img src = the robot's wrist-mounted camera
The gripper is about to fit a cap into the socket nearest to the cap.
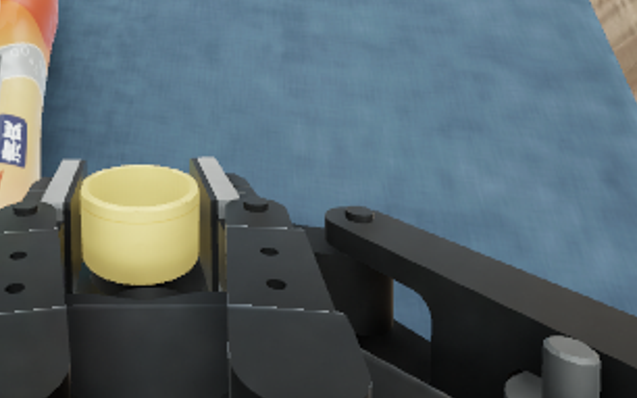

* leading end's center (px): (140, 254)
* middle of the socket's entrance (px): (149, 272)
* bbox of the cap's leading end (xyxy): [82, 227, 198, 287]
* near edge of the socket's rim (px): (151, 302)
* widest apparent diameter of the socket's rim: 119 px
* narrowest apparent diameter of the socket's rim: 53 px
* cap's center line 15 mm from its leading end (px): (139, 198)
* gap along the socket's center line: 5.6 mm
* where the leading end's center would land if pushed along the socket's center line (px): (140, 275)
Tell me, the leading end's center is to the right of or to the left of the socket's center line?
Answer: left
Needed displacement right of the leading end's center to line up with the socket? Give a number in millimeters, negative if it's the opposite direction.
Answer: 2.3
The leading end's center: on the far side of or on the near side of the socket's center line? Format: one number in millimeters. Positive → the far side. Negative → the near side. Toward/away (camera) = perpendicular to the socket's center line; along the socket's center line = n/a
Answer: -1.6
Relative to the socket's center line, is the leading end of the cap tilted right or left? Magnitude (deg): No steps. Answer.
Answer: left, 0.6 degrees
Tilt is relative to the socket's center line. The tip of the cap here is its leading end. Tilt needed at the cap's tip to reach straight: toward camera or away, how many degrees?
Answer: Toward, 6.3°
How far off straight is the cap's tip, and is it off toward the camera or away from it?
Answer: 6.3°, away from the camera
